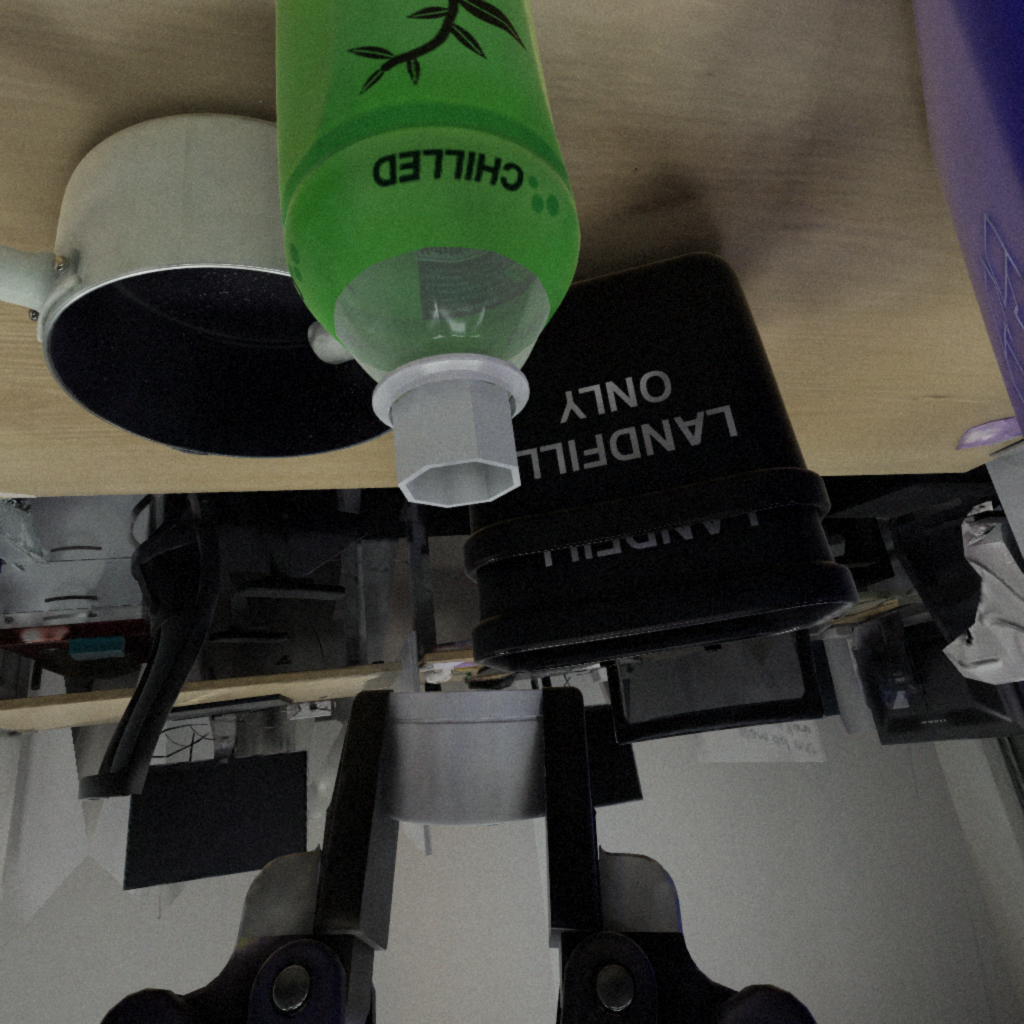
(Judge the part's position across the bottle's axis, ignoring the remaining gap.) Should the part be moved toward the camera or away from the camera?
toward the camera
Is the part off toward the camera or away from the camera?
away from the camera
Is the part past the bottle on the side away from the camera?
Yes
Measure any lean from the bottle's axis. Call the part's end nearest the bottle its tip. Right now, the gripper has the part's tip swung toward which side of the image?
Right
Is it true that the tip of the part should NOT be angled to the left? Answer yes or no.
no
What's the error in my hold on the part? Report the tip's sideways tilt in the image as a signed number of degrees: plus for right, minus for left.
6°
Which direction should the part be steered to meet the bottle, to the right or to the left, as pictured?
It should be steered to the right.
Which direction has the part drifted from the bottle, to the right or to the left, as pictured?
It has drifted to the left.
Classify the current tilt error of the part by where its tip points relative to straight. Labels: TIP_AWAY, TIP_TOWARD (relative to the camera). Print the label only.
TIP_TOWARD
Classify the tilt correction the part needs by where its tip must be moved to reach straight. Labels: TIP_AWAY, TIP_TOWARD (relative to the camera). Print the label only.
TIP_AWAY
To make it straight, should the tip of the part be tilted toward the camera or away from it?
The tip should be tilted 4° away from the camera.
